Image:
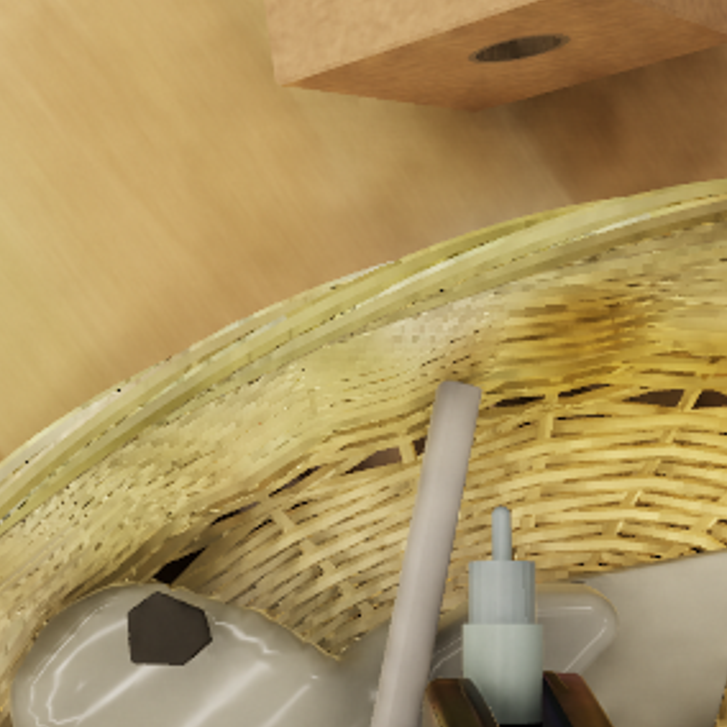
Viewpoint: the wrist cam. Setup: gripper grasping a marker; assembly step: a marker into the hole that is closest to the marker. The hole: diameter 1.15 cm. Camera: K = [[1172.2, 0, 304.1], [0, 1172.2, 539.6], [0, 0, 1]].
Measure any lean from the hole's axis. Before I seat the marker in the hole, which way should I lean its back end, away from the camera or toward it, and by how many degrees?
Away from the camera, by 15 degrees.
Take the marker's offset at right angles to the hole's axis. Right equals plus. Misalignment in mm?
-9 mm
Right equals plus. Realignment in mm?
9 mm
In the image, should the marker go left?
No
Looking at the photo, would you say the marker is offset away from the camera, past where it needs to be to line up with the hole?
No
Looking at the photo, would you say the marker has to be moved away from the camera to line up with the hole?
Yes
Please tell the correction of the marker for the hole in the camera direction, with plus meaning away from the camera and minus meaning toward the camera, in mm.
+3 mm
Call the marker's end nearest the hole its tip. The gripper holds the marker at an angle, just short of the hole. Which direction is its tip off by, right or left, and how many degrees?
Right, 6 degrees
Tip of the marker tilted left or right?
Right
